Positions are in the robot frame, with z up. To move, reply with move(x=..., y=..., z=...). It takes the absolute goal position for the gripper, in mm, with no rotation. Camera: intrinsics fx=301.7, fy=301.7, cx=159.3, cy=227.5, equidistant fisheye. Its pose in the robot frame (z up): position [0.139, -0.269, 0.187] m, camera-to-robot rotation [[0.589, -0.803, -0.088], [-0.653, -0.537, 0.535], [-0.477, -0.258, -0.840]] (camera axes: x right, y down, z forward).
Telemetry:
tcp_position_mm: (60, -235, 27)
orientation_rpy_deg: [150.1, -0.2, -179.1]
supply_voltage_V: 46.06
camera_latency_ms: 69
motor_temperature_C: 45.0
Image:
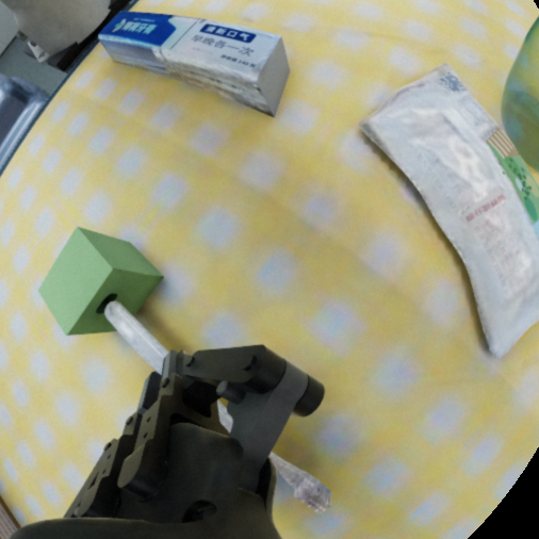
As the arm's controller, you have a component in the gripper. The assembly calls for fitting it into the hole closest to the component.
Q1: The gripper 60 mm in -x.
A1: move(x=0, y=-235, z=27)
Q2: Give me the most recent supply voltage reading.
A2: 46.06 V
